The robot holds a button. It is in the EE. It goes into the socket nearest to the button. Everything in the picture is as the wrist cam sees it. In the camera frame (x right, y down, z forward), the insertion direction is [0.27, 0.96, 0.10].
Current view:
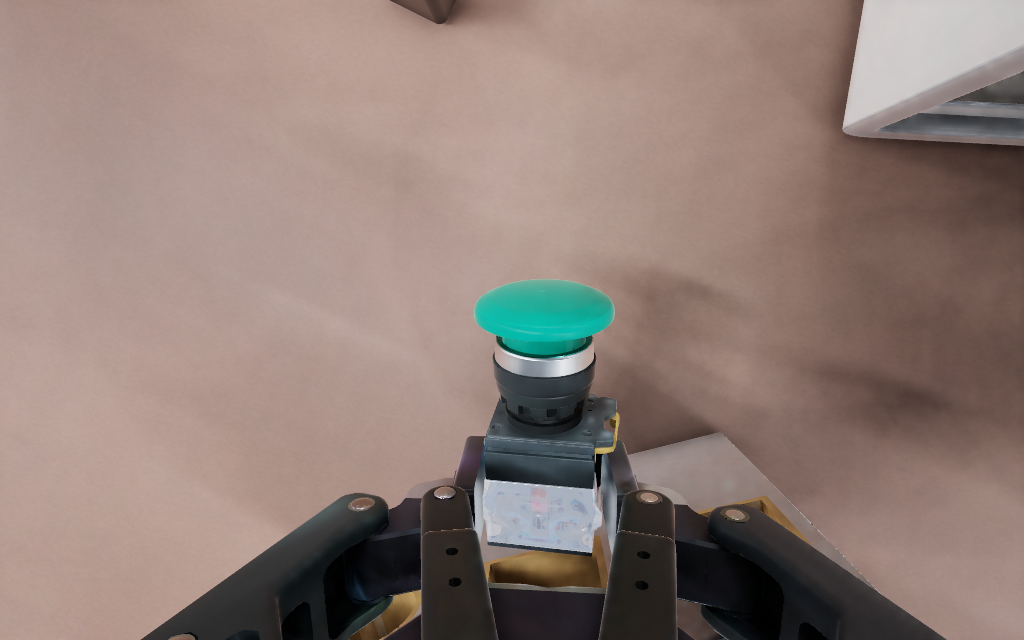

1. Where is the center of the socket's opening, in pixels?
[541, 576]
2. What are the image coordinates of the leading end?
[544, 520]
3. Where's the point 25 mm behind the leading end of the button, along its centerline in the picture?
[544, 457]
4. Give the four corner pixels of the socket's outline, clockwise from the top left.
[490, 563], [593, 539], [602, 591], [481, 619]
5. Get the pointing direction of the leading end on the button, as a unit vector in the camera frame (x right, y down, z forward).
[0.02, 0.93, 0.38]
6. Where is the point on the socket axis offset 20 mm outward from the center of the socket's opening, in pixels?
[525, 521]
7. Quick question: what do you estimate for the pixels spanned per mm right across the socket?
3.0
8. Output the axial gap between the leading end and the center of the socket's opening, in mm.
18
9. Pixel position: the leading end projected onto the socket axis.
[526, 527]
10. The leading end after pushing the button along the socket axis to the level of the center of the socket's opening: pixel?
[558, 570]
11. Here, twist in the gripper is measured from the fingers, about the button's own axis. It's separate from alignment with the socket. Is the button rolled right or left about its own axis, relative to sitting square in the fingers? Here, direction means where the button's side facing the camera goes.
Left
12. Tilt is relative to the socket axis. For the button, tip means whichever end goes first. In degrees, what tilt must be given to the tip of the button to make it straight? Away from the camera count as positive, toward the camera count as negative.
-17°
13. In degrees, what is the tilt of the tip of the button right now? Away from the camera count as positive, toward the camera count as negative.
+17°
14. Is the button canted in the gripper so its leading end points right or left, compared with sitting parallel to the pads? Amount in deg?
1° right
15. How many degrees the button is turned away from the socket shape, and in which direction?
9° clockwise
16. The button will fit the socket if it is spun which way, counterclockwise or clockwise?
counterclockwise
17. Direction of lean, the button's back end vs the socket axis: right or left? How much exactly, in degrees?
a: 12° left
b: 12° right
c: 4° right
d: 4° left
b
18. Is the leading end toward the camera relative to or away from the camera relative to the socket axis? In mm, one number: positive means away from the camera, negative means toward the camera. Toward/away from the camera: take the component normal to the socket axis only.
0
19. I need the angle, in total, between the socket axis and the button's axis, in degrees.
21
